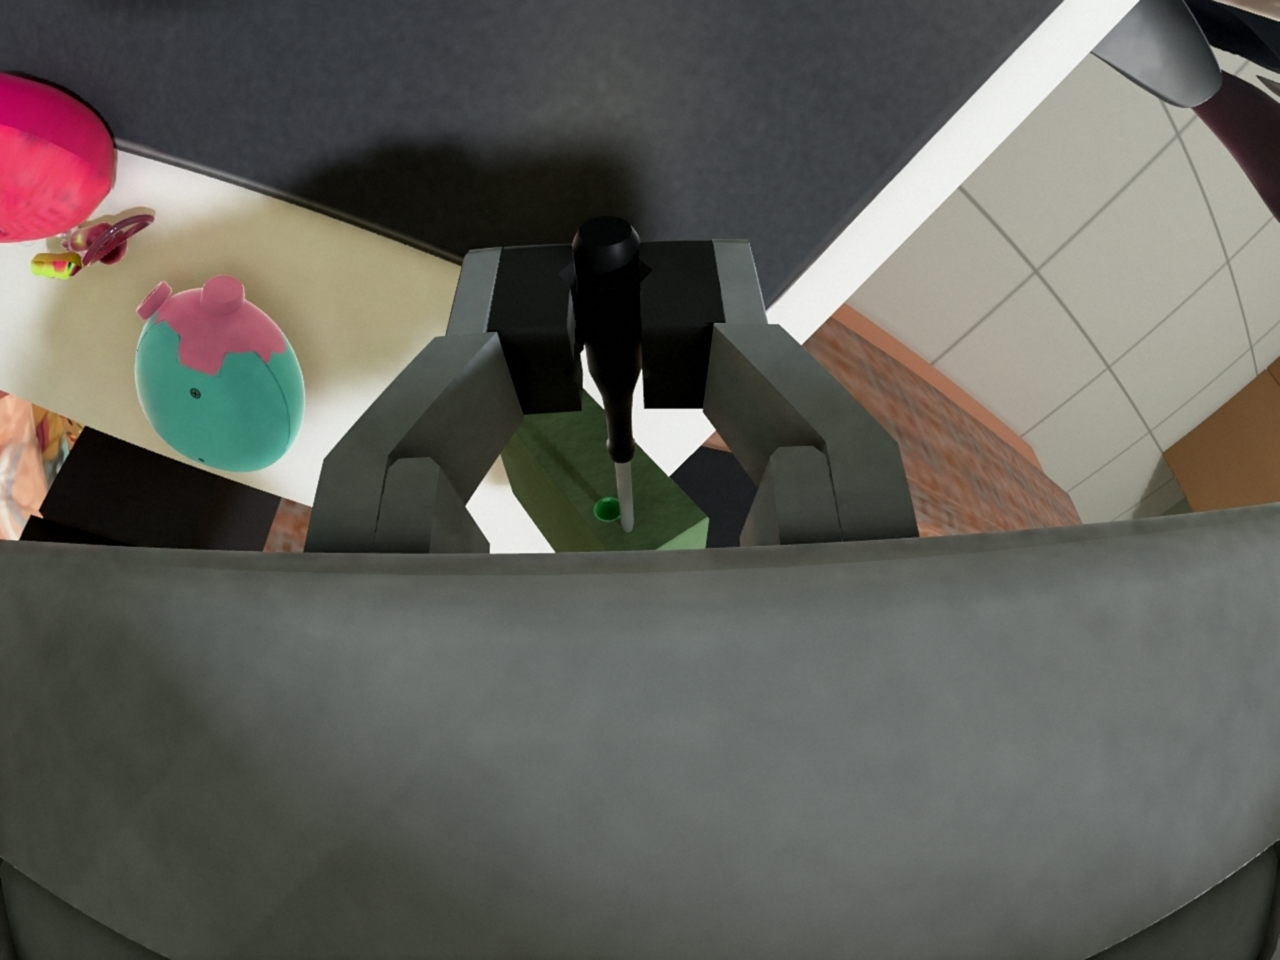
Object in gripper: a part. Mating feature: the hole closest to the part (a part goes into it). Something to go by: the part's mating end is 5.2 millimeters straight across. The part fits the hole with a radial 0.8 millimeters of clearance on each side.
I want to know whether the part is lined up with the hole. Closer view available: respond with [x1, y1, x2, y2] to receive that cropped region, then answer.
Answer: [530, 450, 690, 610]
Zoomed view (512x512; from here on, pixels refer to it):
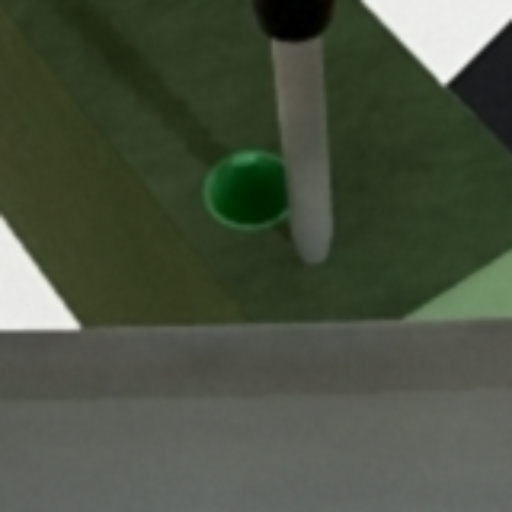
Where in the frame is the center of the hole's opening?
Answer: (251, 189)
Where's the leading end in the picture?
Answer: (314, 258)
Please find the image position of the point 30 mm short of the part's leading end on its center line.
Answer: (297, 58)
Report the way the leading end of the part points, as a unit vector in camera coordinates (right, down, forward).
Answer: [0.02, 0.50, 0.86]
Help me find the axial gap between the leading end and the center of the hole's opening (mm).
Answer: 0 mm
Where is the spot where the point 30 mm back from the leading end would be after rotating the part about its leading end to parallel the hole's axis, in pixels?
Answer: (295, 7)
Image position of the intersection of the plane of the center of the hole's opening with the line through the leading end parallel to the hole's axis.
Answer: (314, 259)
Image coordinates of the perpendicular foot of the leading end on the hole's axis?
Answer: (251, 189)
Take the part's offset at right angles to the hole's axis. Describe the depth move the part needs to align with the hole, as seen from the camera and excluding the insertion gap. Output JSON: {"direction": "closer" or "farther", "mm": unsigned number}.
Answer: {"direction": "farther", "mm": 7}
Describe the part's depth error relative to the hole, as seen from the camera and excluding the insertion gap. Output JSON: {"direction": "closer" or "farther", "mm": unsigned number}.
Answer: {"direction": "closer", "mm": 7}
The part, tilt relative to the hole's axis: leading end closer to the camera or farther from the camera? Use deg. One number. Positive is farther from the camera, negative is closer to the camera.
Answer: 7.7
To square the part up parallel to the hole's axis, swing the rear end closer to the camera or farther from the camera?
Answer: farther
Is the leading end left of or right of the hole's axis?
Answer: right
